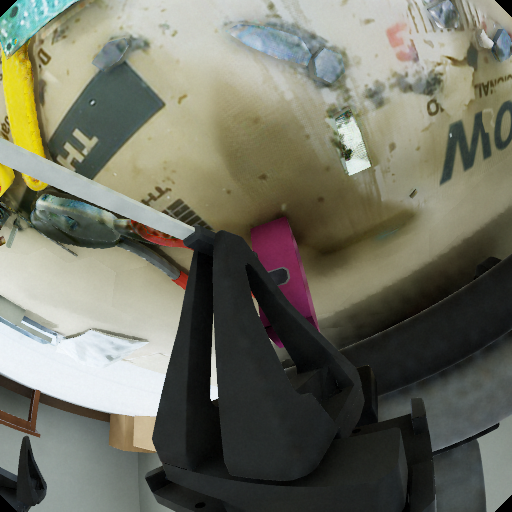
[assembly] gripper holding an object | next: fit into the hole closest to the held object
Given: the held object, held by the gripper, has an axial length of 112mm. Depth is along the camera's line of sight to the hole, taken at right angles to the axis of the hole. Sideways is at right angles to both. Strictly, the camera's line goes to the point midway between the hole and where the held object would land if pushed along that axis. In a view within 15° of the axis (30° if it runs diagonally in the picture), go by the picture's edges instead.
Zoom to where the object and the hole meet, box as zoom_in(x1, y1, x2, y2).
zoom_in(200, 230, 300, 330)
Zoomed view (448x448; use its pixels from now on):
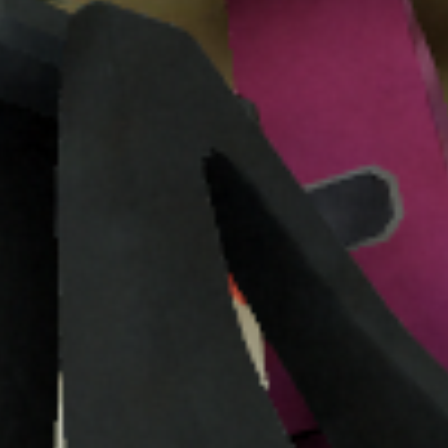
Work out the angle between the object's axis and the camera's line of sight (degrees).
39°
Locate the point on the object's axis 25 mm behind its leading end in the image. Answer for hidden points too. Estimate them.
(62, 67)
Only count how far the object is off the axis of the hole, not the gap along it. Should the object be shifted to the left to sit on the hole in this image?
No
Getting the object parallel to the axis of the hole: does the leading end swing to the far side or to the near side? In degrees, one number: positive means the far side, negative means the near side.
-11
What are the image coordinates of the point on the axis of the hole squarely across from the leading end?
(275, 98)
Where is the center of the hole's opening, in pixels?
(340, 213)
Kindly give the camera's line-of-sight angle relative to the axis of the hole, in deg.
38°
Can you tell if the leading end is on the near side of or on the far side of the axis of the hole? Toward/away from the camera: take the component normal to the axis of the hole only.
Near side
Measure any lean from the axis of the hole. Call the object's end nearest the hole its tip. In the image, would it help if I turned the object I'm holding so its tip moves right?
No
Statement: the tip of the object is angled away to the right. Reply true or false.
true
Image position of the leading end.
(231, 140)
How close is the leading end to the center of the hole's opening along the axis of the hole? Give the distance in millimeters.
22.4 mm
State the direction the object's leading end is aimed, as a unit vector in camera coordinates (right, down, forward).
[0.57, 0.26, 0.78]
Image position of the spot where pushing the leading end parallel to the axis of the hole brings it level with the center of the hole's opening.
(303, 250)
